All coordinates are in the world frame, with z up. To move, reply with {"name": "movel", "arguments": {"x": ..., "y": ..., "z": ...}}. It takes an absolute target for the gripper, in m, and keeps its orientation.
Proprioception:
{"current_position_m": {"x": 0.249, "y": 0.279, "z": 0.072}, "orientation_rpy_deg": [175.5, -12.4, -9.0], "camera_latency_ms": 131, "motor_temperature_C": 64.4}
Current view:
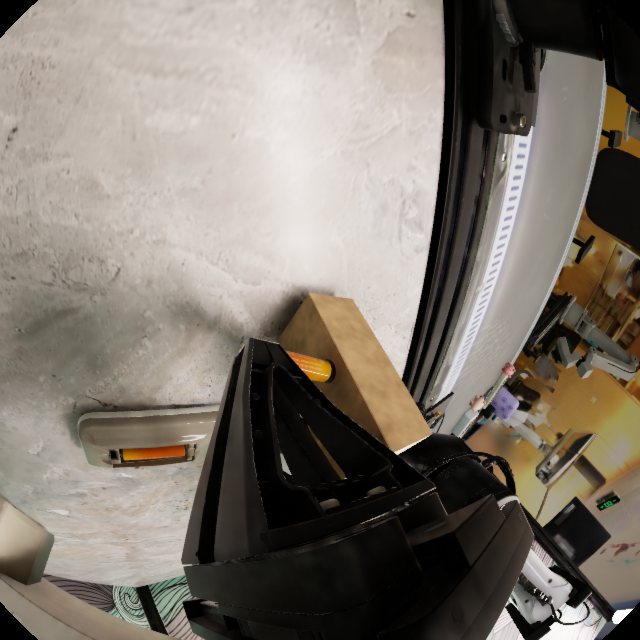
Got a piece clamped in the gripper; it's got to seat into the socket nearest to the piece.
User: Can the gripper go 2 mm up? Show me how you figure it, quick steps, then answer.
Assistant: Now at {"x": 0.249, "y": 0.279, "z": 0.072}
Move by {"x": 0.000, "y": 0.000, "z": 0.002}
x: 0.249 + 0.000 = 0.249
y: 0.279 + 0.000 = 0.279
z: 0.072 + 0.002 = 0.074
=> {"name": "movel", "arguments": {"x": 0.249, "y": 0.279, "z": 0.074}}
